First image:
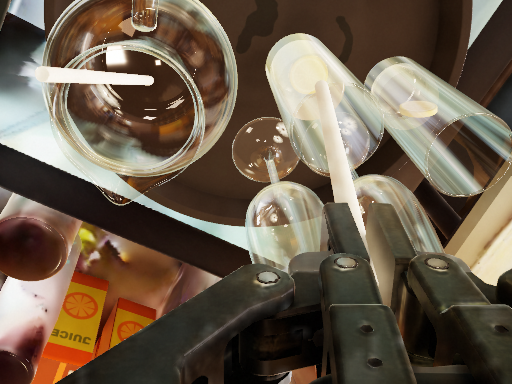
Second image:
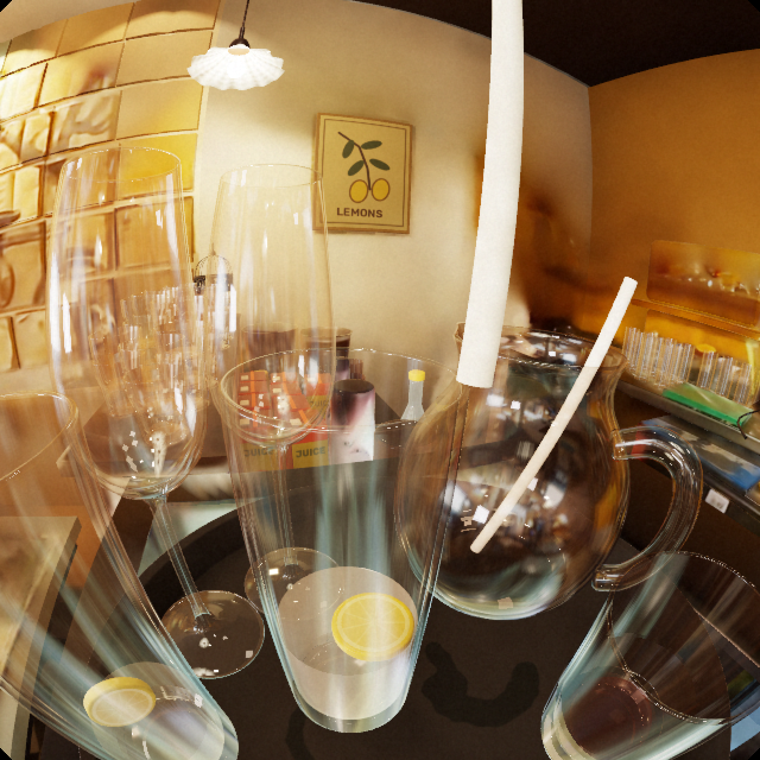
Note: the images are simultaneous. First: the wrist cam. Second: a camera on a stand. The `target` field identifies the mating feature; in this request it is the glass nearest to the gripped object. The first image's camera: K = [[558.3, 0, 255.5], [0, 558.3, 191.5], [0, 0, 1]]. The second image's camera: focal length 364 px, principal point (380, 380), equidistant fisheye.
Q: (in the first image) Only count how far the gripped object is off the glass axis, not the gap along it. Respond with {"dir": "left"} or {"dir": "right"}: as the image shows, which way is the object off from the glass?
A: {"dir": "left"}
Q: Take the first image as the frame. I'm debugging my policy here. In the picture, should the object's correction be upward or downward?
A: Downward
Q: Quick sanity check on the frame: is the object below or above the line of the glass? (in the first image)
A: Above
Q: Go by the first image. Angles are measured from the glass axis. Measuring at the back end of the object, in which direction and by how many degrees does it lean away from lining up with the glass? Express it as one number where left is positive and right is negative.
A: +8°
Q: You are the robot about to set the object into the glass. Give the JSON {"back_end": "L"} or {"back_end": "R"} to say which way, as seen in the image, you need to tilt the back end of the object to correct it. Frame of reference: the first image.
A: {"back_end": "R"}
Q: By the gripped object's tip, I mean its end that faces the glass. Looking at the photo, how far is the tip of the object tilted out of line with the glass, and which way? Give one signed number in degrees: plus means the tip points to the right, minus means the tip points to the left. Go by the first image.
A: 8°
